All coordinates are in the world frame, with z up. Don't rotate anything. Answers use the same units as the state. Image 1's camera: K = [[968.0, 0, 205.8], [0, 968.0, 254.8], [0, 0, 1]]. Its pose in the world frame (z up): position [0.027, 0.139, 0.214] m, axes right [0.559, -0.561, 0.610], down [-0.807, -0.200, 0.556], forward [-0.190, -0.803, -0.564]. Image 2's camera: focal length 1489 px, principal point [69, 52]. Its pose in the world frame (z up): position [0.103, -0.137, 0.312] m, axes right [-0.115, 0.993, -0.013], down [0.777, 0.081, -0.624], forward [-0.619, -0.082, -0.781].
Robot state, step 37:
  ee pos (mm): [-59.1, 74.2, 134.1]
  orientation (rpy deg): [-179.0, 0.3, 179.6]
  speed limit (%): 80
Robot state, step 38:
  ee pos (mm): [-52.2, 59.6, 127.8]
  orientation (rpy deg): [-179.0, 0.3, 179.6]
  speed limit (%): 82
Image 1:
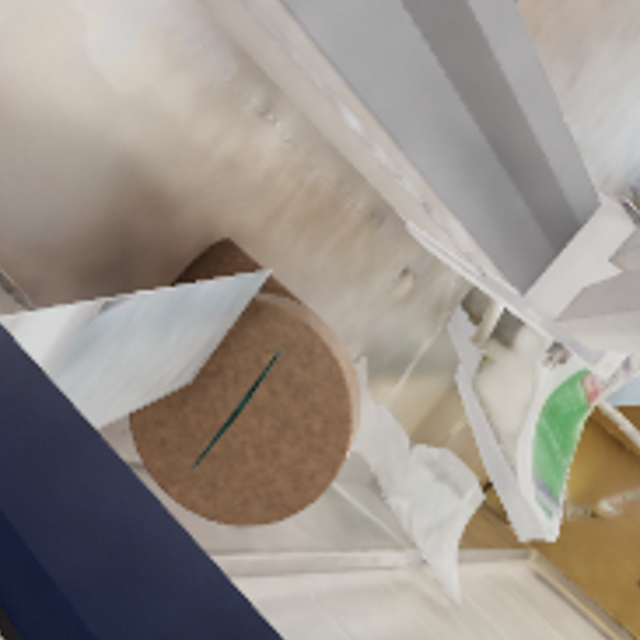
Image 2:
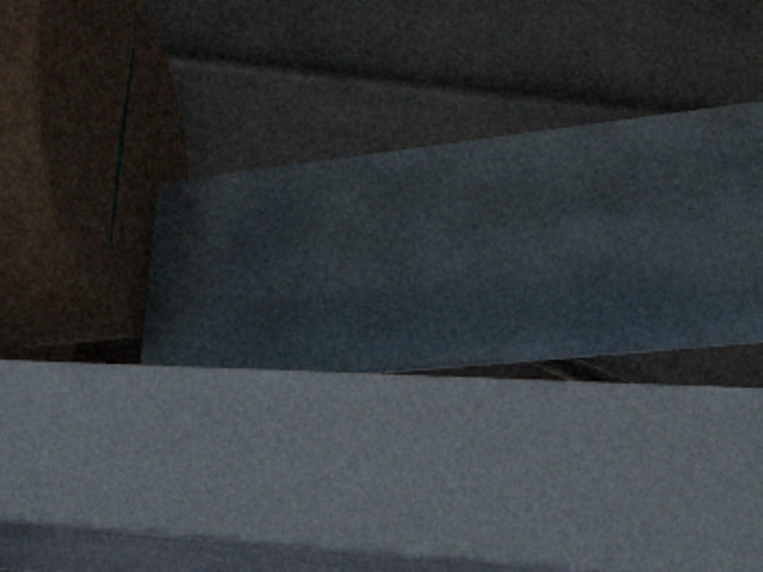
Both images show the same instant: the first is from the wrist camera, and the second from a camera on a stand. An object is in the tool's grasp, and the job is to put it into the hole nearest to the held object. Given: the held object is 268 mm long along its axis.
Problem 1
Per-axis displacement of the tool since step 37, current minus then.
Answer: [6.9, -14.6, -6.3]
